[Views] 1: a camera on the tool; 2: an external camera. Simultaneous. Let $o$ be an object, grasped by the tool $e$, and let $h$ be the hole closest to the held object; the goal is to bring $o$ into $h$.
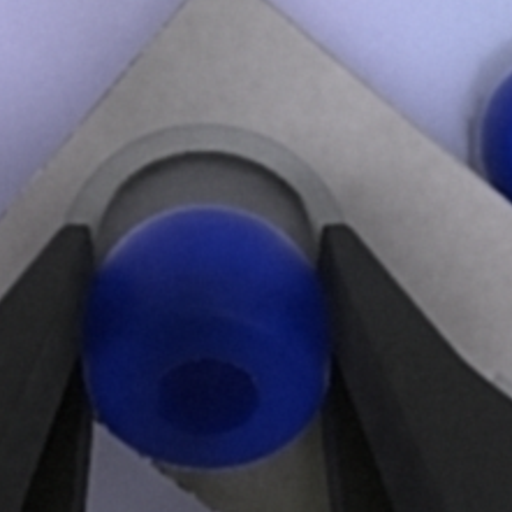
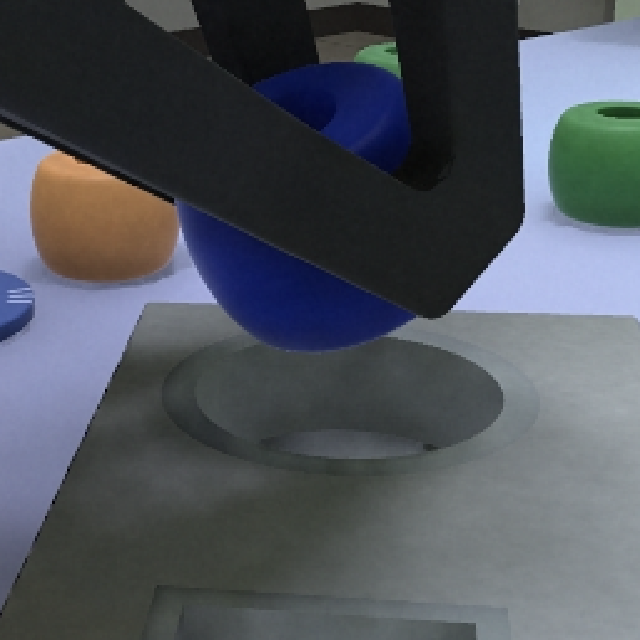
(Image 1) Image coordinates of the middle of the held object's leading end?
(206, 285)
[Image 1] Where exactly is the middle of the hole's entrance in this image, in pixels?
(204, 271)
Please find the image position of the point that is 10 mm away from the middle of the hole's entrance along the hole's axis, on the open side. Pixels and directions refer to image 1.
(204, 284)
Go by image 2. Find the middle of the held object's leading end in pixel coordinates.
(352, 284)
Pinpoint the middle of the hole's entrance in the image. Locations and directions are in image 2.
(347, 390)
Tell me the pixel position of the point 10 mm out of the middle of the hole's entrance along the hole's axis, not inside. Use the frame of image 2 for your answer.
(348, 305)
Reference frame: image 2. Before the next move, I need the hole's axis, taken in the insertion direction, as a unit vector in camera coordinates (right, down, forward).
[0.03, 0.95, 0.33]
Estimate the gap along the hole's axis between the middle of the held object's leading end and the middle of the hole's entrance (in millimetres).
12.4 mm
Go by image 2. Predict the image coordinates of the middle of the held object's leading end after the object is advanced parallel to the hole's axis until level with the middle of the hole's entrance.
(350, 390)
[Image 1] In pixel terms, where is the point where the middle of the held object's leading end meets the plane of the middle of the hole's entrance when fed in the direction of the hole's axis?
(206, 270)
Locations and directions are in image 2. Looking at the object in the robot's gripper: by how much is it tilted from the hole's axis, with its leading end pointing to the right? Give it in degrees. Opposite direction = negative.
19
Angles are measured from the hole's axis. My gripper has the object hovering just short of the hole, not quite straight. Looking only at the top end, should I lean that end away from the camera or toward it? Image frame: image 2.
Away from the camera.
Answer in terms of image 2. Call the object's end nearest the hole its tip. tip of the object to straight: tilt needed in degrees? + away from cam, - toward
-16°
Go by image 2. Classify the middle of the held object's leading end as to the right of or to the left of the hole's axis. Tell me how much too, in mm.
Right, 0.3 mm
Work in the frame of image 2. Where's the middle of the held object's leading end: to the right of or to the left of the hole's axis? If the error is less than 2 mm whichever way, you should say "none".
none
